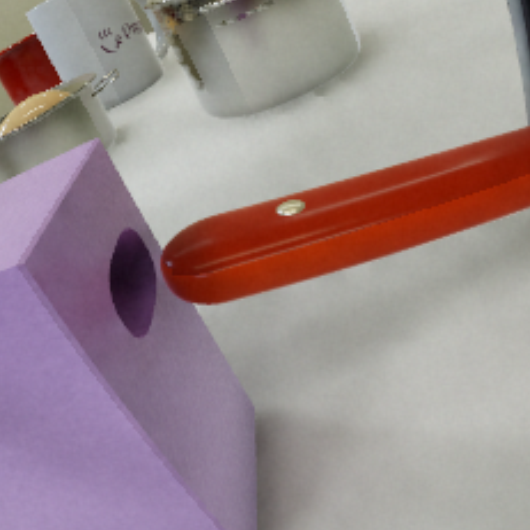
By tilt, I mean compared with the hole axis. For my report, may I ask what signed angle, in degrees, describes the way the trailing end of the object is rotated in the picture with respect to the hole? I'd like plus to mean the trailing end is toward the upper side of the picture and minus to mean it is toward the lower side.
-7°
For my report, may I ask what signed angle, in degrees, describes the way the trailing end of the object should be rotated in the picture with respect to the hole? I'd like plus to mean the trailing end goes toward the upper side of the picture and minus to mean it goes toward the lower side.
+7°
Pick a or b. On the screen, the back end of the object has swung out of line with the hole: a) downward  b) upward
a
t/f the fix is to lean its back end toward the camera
true
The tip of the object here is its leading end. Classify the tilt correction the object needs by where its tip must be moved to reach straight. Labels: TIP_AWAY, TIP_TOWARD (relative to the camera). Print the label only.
TIP_AWAY
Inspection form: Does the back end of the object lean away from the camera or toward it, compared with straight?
The back end leans 8° away from the camera.
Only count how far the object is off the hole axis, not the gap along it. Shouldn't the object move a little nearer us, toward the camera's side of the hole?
Yes
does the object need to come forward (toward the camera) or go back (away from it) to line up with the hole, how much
forward, 5.1 mm
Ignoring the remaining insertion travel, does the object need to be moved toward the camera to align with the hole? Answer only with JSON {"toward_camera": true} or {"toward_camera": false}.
{"toward_camera": true}
